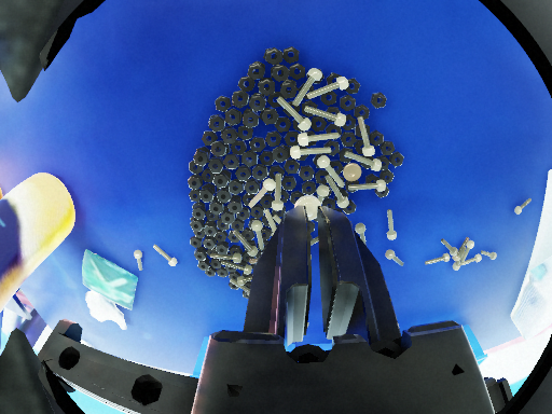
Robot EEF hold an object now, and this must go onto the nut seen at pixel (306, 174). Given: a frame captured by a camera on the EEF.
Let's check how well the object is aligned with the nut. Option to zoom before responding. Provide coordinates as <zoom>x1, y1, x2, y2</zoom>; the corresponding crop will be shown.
<zoom>240, 140, 350, 250</zoom>
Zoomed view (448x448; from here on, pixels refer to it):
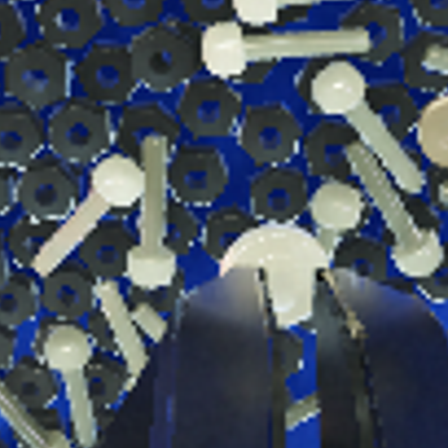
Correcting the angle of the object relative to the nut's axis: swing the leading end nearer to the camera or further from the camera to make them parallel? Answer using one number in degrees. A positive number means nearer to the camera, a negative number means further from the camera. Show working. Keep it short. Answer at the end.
If it were straight, the object would be seen about 29° from end-on
It's seen about 28° from end-on
Its rear end leans 29 - 28 = 1° nearer to the camera, so its leading end points further from the camera
=> 1
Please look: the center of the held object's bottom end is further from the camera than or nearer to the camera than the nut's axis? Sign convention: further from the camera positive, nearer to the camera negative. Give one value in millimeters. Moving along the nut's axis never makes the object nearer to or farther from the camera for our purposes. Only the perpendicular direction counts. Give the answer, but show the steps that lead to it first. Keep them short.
Leading end at (275, 273), nut at (270, 138)
Gap along the axis ≈ 26.3 mm
Pushed straight on, it lands at (260, 176)
Its miss has a component of 36.3 px further from the camera
Scale that way ≈ 7.18 px/mm
Offset = 36.3 / 7.18 = 5.1 mm
=> 5.1
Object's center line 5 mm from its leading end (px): (278, 295)
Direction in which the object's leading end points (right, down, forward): [0.05, -0.46, 0.89]
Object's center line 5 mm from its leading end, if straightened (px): (278, 296)
